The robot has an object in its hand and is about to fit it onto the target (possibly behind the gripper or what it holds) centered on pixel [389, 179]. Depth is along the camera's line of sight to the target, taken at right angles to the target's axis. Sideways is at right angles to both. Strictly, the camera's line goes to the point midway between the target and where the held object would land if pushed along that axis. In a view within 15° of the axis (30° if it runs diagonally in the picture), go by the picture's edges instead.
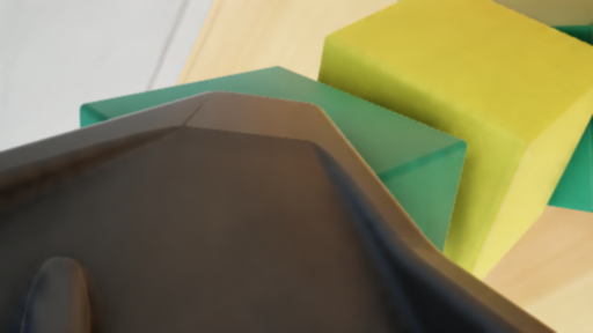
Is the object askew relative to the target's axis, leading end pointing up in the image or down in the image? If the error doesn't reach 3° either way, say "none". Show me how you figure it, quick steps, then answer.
Leading end at (348, 203)
10 mm back along its center line: (292, 227)
If it were straight, that would be at (297, 241)
The difference has a component of 14.1 px up in the image
At about 8.49 px/mm, that's 14.1 / 8.49 = 1.7 mm
Its tail end leans asin(1.7 / 10) = 10° that way, so its leading end points down in the image
Answer: down
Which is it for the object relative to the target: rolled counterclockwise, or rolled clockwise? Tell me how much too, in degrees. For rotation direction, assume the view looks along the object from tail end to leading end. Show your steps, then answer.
Across its leading end, its midline runs from (334, 295) to (364, 97)
Matched to the target, that would run from (319, 284) to (382, 107)
So it's rolled about 11° counterclockwise
Answer: counterclockwise, 11°
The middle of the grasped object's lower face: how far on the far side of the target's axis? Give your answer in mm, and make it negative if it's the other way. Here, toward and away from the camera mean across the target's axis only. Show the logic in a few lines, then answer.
Leading end at (348, 203), target at (389, 179)
Gap along the axis ≈ 5.3 mm
Pushed straight on, it lands at (372, 185)
Its miss has a component of 17.4 px farther from the camera
Scale that way ≈ 5.37 px/mm
Offset = 17.4 / 5.37 = 3.2 mm
Answer: 3.2
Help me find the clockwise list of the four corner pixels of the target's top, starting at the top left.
(322, 32), (529, 143), (451, 316), (292, 205)
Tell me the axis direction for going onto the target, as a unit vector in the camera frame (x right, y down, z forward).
[0.65, -0.42, 0.63]
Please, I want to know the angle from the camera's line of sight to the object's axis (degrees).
45°
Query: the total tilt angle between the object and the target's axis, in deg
11°
